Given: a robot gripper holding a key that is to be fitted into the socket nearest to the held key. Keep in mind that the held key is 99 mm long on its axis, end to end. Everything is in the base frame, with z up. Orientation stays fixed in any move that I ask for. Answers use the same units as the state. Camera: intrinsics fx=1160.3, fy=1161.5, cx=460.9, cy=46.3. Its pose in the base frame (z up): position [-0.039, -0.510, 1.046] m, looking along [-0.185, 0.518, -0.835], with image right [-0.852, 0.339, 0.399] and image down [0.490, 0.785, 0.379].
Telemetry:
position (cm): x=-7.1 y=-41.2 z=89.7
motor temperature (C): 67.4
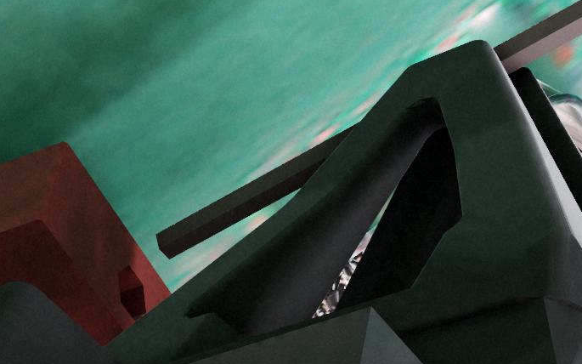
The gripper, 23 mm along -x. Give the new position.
x=-9.4 y=-41.2 z=89.7
